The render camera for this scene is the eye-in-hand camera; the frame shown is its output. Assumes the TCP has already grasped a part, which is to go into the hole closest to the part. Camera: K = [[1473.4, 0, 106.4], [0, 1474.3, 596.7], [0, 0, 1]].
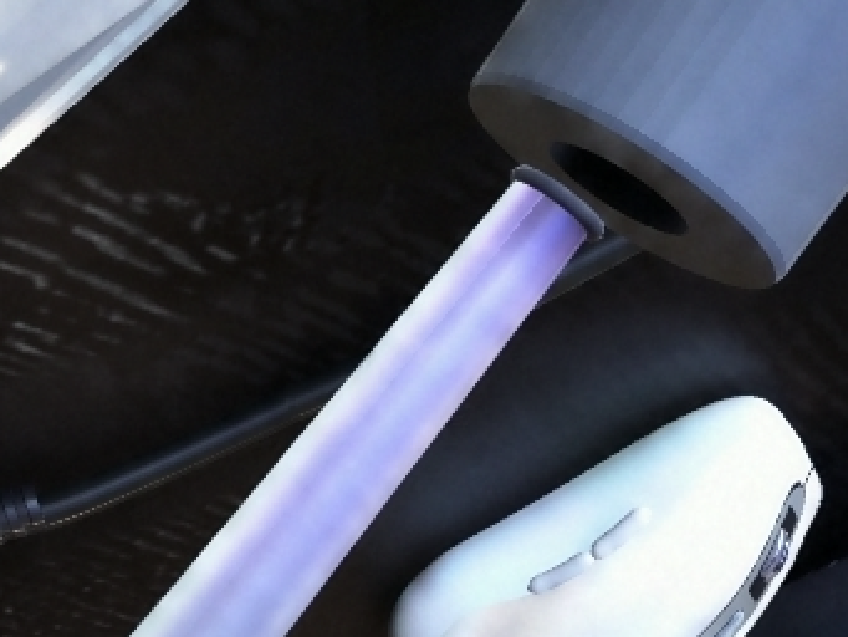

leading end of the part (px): (562, 197)
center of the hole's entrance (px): (617, 189)
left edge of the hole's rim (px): (547, 144)
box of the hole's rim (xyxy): [547, 141, 689, 235]
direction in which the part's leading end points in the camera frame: [0.60, -0.77, -0.20]
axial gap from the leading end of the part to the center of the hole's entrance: 4.0 mm
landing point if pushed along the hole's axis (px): (606, 135)
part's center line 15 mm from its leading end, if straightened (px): (403, 423)
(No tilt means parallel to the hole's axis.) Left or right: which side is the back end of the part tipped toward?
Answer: Left
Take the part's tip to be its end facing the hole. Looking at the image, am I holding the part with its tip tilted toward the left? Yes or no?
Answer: No
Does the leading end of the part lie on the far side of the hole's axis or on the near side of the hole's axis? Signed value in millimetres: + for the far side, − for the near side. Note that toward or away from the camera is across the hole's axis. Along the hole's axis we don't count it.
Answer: -9.2
